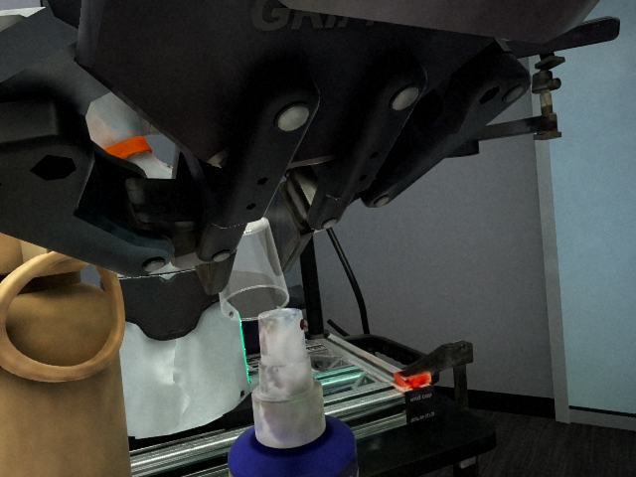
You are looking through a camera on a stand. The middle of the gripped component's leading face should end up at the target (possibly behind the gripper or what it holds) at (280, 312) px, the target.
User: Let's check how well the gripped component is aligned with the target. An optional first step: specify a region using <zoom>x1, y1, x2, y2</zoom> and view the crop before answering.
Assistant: <zoom>180, 240, 330, 390</zoom>
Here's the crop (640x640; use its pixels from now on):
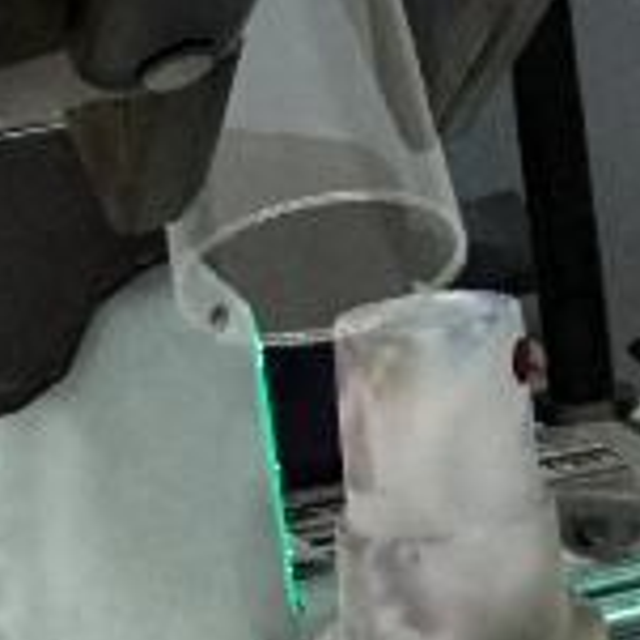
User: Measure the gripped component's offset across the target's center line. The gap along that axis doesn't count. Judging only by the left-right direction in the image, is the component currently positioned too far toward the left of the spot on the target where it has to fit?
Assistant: Yes
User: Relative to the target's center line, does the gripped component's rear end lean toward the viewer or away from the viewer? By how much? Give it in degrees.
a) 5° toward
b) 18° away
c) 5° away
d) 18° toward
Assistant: d
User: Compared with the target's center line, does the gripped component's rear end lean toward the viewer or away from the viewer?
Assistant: Toward
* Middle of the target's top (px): (427, 310)
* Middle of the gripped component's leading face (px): (322, 266)
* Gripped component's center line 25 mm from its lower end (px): (274, 15)
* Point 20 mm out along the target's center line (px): (408, 93)
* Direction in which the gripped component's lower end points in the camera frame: [0.11, 0.93, 0.34]
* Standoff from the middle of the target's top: 0.0046 m
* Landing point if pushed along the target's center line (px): (326, 316)
